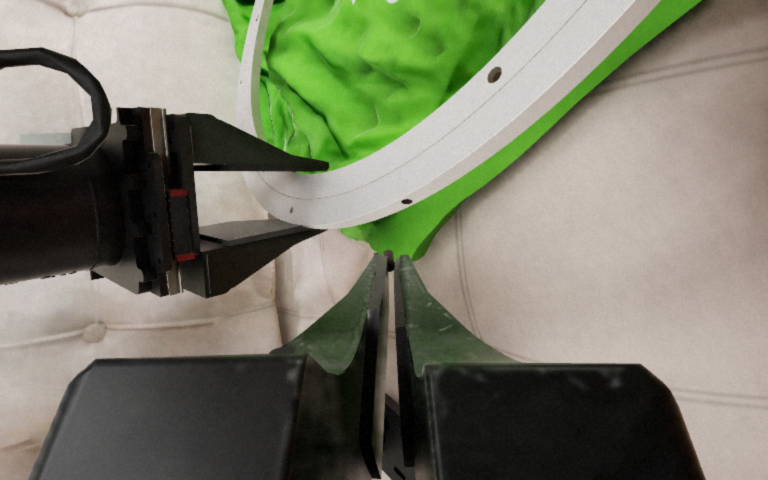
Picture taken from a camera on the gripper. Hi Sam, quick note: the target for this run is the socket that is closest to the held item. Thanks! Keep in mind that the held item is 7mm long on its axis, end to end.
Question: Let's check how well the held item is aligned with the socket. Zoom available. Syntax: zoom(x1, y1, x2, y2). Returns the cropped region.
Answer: zoom(310, 170, 450, 310)
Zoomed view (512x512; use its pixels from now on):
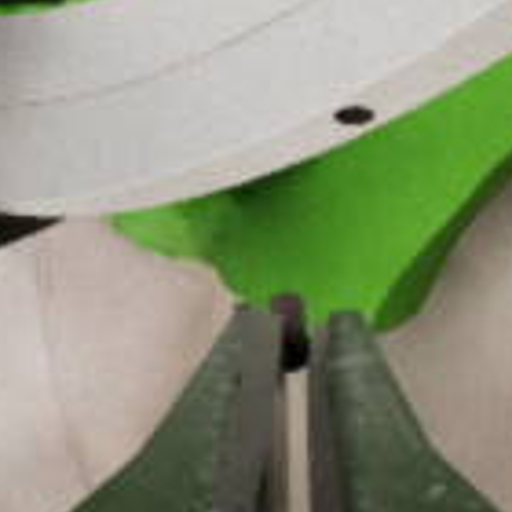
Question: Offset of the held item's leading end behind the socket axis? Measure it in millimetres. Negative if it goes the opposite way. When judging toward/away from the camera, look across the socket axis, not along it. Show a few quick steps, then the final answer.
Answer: Leading end at (285, 307), socket at (354, 115)
Gap along the axis ≈ 22.7 mm
Pushed straight in, it lands at (282, 103)
Its miss has a component of 14.4 px toward the viewer
Scale that way ≈ 4.29 px/mm
Offset = 14.4 / 4.29 = 3.4 mm
Final answer: -3.4
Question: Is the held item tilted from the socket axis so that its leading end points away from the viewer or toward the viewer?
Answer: away
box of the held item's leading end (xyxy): [264, 292, 306, 322]
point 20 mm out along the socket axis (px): (360, 291)
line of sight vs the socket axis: 63 degrees
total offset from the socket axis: 8.3 mm
